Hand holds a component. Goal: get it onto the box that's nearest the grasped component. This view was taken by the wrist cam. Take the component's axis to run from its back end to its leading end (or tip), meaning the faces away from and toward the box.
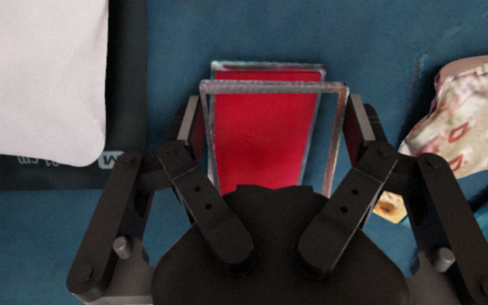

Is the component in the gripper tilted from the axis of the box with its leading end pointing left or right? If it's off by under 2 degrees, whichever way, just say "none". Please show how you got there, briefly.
Leading end at (272, 163)
10 mm back along its center line: (272, 174)
If it were straight, that would be at (276, 173)
The difference has a component of 4.0 px left
At about 1.56 px/mm, that's 4.0 / 1.56 = 2.6 mm
Its back end leans asin(2.6 / 10) = 15° that way, so its leading end points right
Final answer: right

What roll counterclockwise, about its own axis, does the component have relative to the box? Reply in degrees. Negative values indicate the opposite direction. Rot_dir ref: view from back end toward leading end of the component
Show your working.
Across its leading end, its midline runs from (212, 162) to (334, 163)
Matched to the box, that would run from (211, 156) to (332, 169)
So it's rolled about 8° counterclockwise
Final answer: 8

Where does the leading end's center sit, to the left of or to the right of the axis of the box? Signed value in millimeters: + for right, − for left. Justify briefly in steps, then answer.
Leading end at (272, 163), box at (261, 143)
Gap along the axis ≈ 27.6 mm
Pushed straight on, it lands at (262, 139)
Its miss has a component of 2.4 px right
Scale that way ≈ 1.33 px/mm
Offset = 2.4 / 1.33 = 1.8 mm
Final answer: 1.8

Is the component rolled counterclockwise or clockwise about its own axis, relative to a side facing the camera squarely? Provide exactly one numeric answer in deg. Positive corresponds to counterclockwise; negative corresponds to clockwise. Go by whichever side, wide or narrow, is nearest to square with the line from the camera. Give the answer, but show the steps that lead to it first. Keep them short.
Across its leading end, its midline runs from (212, 162) to (334, 163)
Square to the camera, that would run from (212, 164) to (334, 162)
So it's rolled about 2° clockwise
Final answer: -2

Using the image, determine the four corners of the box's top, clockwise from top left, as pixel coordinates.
(216, 72), (322, 73), (294, 195), (210, 202)

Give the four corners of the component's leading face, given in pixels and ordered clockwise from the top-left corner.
(199, 79), (350, 78), (323, 221), (220, 219)

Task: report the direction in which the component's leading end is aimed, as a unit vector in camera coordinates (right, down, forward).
[0.05, -0.58, 0.81]
